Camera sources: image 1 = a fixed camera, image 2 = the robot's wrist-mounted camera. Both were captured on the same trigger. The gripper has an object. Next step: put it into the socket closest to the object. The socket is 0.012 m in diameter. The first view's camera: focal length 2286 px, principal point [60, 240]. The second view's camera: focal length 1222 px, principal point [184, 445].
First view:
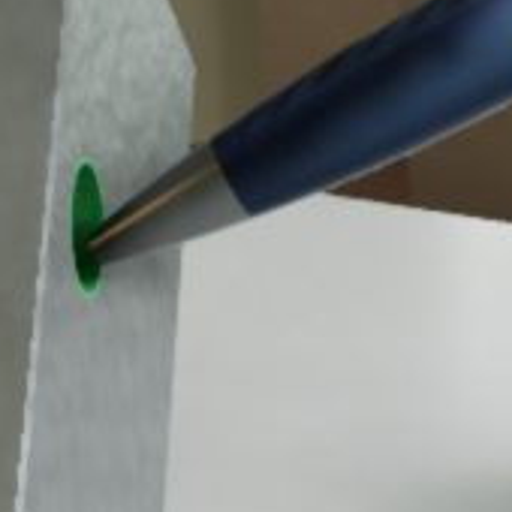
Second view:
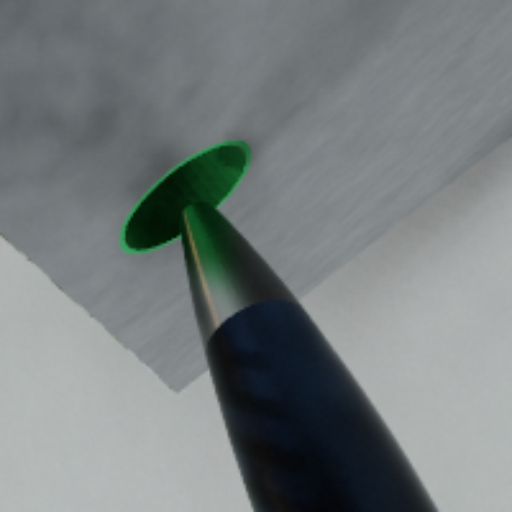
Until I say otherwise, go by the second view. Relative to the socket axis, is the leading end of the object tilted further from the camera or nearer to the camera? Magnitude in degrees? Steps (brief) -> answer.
If it were straight, the object would be seen about 70° from end-on
It's seen about 45° from end-on
Its tail end leans 70 - 45 = 25° nearer to the camera, so its leading end points further from the camera
=> further, 25°

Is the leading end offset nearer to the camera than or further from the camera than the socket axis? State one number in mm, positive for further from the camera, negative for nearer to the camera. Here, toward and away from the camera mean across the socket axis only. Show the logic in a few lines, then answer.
The second view: leading end at [197, 216], socket at [185, 199]
The first view: leading end at [95, 250], socket at [87, 227]
Let g be the gap along the axis, d the offset away from the second view's camera, and s the offset to the right in the second view
s ≈ -0.1 mm
In the second view it looks 1.7 mm out along the axis: 0.93 g + 0.36 d = 1.7
In the first view it looks 2.1 mm across the axis (down is positive): 0.93 d + 0.36 s = 2.1
Solving: g = 0.9 mm, d = 2.3 mm
=> 2.3
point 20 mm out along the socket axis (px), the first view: [302, 222]
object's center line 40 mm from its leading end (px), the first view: [487, 41]
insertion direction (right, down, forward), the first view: [-0.97, 0.02, 0.26]
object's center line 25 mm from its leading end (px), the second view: [310, 447]
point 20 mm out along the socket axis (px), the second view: [337, 392]
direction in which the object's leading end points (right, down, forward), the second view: [-0.31, -0.76, 0.58]
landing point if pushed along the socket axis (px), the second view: [191, 208]
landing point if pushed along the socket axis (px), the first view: [85, 251]

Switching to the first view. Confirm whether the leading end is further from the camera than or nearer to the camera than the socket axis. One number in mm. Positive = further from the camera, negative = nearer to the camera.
-0.9

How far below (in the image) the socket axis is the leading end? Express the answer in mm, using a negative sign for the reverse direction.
2.1

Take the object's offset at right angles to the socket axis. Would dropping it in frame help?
No
